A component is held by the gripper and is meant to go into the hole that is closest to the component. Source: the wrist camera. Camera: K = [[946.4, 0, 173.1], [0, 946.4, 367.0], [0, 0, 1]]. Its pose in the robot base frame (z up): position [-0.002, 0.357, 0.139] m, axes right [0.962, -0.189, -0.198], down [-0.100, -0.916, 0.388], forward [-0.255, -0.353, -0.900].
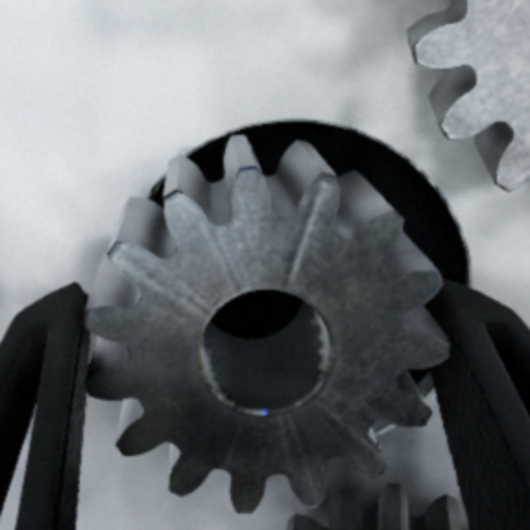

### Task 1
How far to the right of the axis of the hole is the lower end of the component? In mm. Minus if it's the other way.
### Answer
-5.6
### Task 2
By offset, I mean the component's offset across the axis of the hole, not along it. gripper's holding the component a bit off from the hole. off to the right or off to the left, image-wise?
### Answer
to the left
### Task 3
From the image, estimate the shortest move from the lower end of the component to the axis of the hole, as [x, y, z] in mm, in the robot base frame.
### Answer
[4.4, -3.8, 0.0]
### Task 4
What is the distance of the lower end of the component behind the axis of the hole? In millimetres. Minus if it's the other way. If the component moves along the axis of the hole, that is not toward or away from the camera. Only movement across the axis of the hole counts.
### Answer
-1.4
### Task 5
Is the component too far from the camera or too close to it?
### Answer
Too close to the camera, by 1.4 mm.
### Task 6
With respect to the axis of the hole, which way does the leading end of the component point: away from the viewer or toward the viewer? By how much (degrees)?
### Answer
away, 5 degrees
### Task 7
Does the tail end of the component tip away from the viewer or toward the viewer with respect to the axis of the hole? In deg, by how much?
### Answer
toward, 5 degrees
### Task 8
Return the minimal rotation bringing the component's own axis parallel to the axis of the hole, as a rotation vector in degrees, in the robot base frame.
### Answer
[0, -11, 0]
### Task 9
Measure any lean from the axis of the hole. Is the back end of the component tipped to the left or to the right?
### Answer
right
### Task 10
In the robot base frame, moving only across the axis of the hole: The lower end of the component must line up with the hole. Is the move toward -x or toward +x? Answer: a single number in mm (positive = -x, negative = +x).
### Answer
-4.4
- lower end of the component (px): (251, 288)
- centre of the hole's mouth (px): (290, 297)
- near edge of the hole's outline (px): (347, 128)
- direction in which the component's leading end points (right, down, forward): [0.02, -0.36, 0.93]
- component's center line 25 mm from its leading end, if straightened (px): (225, 355)
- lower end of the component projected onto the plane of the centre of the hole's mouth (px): (256, 276)
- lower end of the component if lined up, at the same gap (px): (286, 309)
